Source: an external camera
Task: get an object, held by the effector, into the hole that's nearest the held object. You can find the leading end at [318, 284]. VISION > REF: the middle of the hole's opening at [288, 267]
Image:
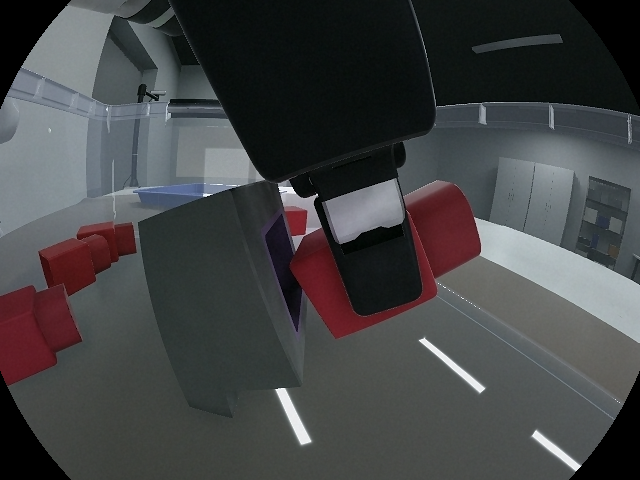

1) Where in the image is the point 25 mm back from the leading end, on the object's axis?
[379, 255]

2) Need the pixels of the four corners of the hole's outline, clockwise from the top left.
[282, 212], [302, 285], [297, 334], [264, 236]

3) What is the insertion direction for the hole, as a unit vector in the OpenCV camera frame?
[-0.97, 0.22, 0.06]

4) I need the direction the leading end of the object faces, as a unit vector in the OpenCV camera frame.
[-0.88, 0.44, 0.21]

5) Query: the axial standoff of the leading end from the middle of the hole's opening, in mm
8

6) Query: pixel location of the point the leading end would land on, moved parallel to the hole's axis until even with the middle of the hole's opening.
[296, 288]

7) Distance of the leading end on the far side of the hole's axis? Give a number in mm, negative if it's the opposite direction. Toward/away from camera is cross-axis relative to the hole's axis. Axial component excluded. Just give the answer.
7

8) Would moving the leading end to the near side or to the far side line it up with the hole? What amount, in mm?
7 mm to the near side

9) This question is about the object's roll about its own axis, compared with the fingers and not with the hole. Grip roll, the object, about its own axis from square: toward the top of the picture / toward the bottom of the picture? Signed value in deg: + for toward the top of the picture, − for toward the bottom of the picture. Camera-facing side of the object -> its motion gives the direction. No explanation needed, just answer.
2

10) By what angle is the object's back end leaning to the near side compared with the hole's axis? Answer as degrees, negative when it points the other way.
11

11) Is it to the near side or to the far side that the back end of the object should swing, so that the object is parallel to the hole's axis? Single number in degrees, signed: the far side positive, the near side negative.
11

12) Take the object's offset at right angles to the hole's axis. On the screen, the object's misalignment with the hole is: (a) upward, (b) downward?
(b) downward

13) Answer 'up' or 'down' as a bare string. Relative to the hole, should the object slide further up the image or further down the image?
up

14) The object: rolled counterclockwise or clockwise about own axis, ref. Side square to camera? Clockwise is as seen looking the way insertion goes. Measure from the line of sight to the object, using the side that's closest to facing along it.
Counterclockwise

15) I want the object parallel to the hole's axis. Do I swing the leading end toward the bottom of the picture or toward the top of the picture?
Up

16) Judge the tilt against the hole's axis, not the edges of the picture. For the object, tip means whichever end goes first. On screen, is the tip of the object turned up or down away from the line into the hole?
down
